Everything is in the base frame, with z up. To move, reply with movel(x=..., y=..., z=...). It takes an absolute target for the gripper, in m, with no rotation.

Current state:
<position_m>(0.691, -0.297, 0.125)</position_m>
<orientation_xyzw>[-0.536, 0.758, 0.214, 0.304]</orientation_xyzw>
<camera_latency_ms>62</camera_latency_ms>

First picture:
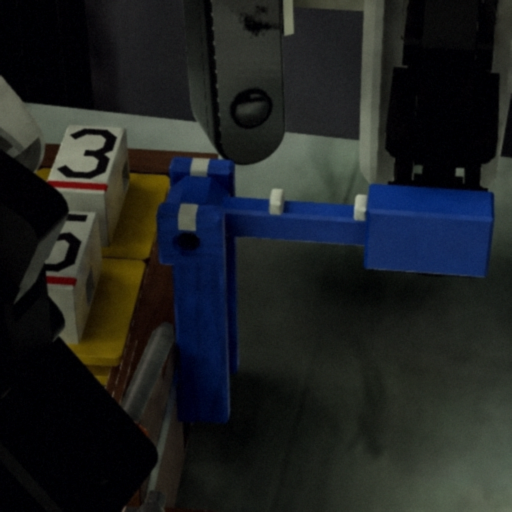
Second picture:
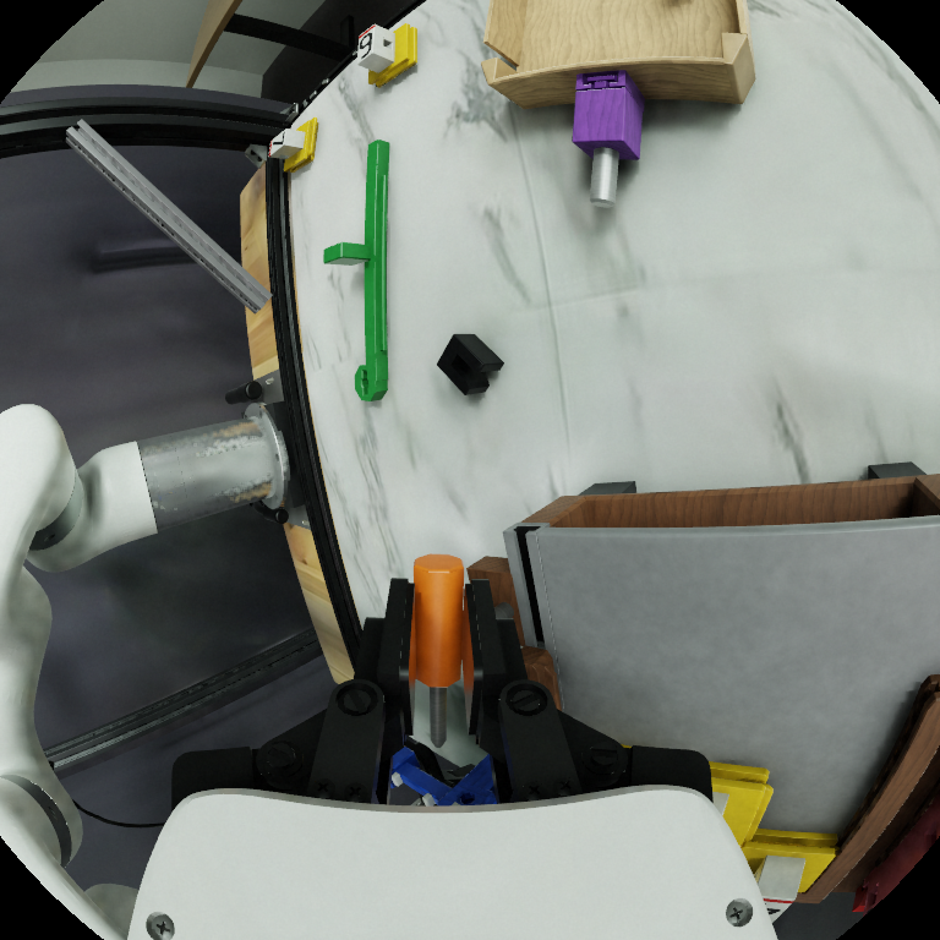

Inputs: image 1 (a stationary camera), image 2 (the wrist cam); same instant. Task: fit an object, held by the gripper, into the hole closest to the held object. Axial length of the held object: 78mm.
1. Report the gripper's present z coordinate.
0.125

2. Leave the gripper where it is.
movel(x=0.691, y=-0.297, z=0.125)
